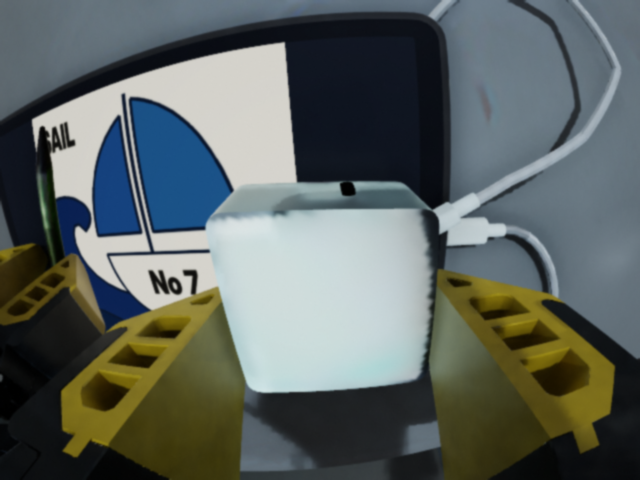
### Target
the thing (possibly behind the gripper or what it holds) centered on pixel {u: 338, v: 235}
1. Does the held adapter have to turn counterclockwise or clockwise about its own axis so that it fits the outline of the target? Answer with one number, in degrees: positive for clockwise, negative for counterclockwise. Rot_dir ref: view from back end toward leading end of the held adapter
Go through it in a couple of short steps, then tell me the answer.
Across its leading end, its midline runs from (245, 273) to (413, 261)
Matched to the target, that would run from (246, 274) to (413, 260)
So it's rolled about 1° clockwise
=> -1
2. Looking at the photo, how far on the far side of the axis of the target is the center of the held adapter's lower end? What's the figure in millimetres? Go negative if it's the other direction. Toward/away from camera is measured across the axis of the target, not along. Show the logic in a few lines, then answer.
Leading end at (329, 267), target at (338, 235)
Gap along the axis ≈ 25.4 mm
Pushed straight on, it lands at (331, 236)
Its miss has a component of 1.5 px away from the camera
Scale that way ≈ 2.48 px/mm
Offset = 1.5 / 2.48 = 0.6 mm
=> 0.6
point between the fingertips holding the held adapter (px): (331, 292)
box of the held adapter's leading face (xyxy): [229, 172, 416, 340]
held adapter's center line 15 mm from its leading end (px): (331, 295)
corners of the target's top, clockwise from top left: (196, 35), (444, 12), (432, 376), (262, 385)
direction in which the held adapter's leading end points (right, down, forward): [-0.01, -0.40, 0.91]
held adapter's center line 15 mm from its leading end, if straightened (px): (328, 294)
